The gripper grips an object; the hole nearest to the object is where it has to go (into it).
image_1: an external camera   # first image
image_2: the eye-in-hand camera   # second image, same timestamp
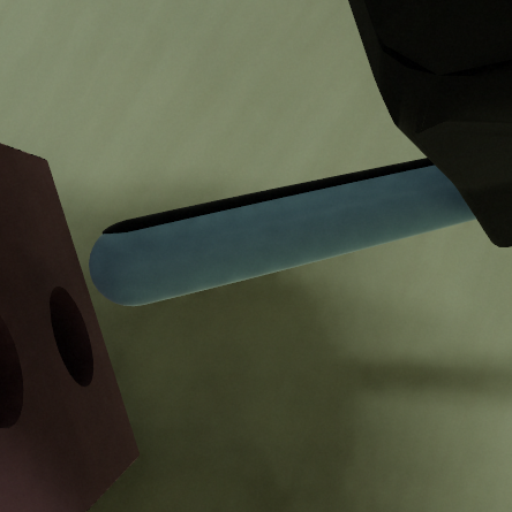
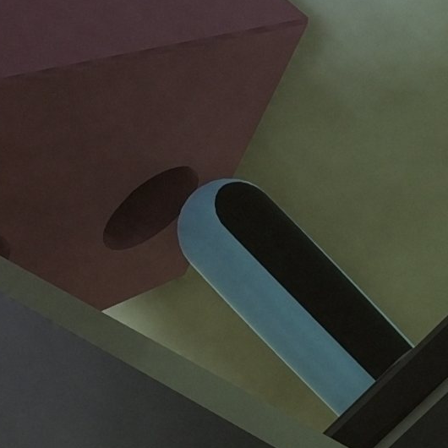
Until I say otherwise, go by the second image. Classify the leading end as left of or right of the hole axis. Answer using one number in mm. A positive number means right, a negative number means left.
6.0
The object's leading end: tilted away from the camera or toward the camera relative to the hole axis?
toward
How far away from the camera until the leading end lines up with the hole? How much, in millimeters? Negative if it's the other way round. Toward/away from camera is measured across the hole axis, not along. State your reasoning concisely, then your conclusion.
The second image: leading end at (195,193), hole at (152,208)
The first image: leading end at (90,273), hole at (72,336)
Let g be the gap along the axis, d the offset away from the second image's camera, and s the offset to the right in the second image
s ≈ 6.0 mm
In the second image it looks 2.5 mm out along the axis: 0.9 g + 0.44 d - 0.01 s = 2.5
In the first image it looks -8.3 mm across the axis (down is positive): 0.7 d - 0.71 s = -8.3
Solving: g = 5.7 mm, d = -5.8 mm
So: 5.8
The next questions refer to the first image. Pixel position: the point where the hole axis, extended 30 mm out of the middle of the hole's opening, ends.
(261,276)
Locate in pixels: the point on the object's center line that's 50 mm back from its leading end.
(426,202)
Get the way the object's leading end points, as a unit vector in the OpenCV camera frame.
[-0.97, 0.20, 0.16]
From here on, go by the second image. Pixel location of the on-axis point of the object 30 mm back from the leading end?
(347,354)
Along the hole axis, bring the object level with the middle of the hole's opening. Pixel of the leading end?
(170,167)
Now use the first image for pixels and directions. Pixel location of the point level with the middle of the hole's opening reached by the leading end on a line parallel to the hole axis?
(56,284)
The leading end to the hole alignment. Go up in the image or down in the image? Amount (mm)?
down, 8.3 mm
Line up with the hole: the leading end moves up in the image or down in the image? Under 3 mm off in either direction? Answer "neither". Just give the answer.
down
